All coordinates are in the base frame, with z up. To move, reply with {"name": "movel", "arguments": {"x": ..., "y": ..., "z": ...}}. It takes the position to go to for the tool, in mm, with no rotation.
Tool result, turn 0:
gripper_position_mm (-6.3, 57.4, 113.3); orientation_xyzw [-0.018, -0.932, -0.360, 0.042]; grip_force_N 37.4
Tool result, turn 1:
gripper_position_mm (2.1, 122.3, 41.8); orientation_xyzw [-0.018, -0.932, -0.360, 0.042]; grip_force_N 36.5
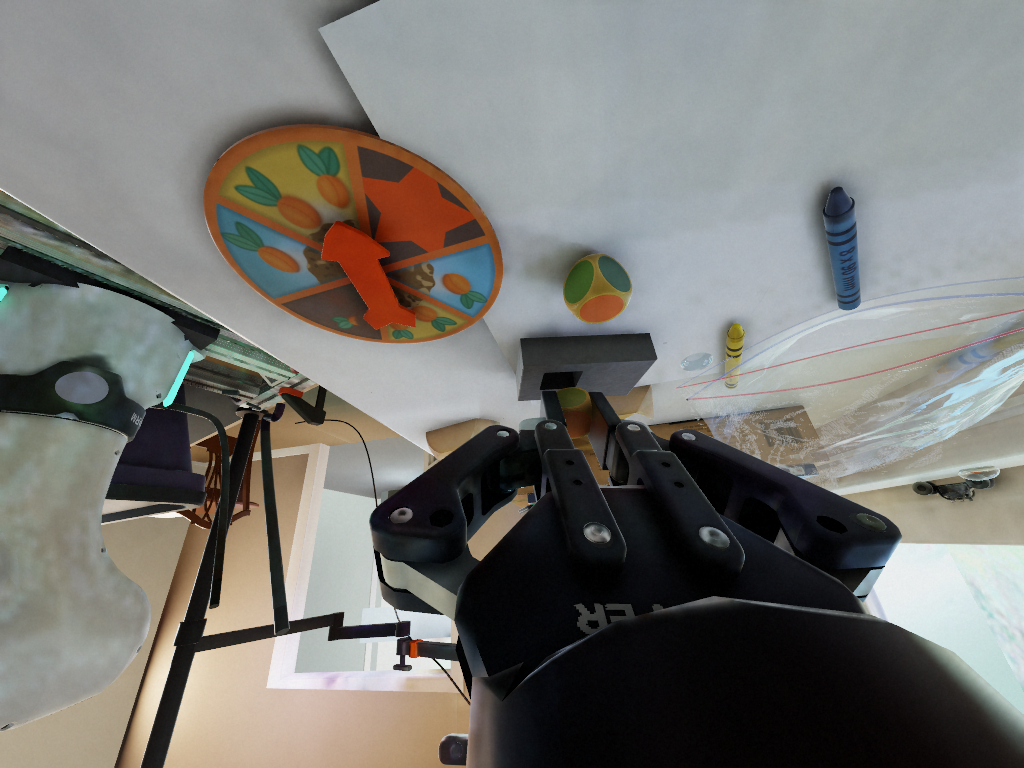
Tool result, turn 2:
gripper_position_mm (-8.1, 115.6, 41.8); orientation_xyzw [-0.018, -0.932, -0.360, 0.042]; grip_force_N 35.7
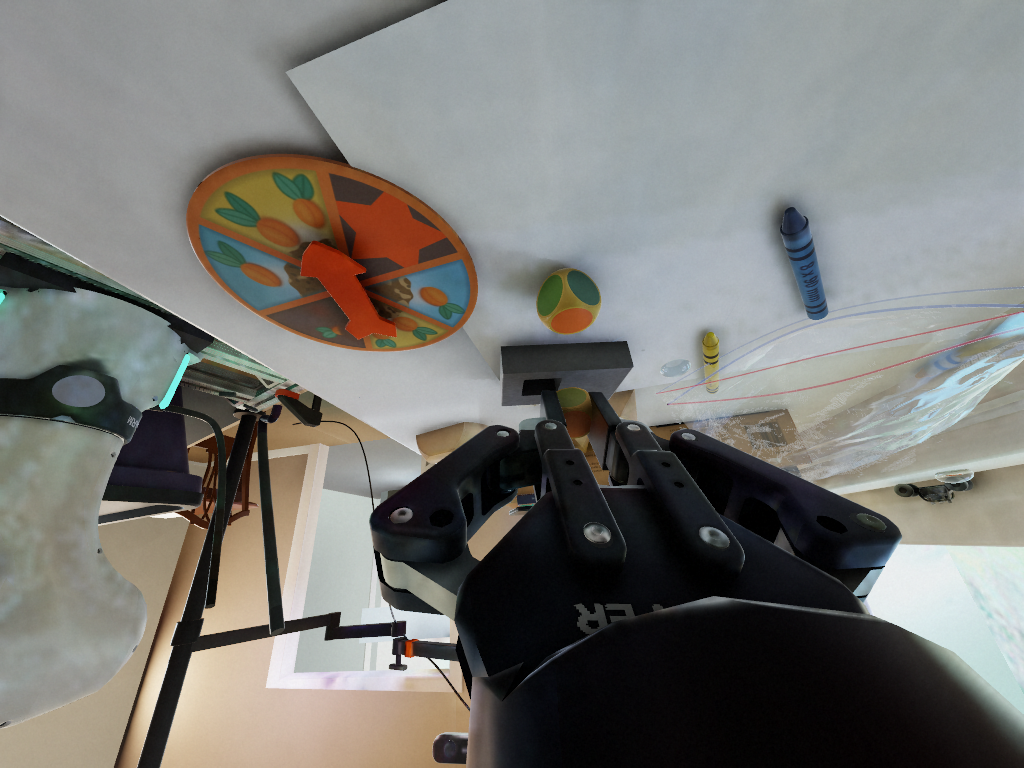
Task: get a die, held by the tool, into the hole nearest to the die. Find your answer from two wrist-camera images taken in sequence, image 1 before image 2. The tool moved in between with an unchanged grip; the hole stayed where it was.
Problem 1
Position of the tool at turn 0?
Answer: (-6.3, 57.4, 113.3)
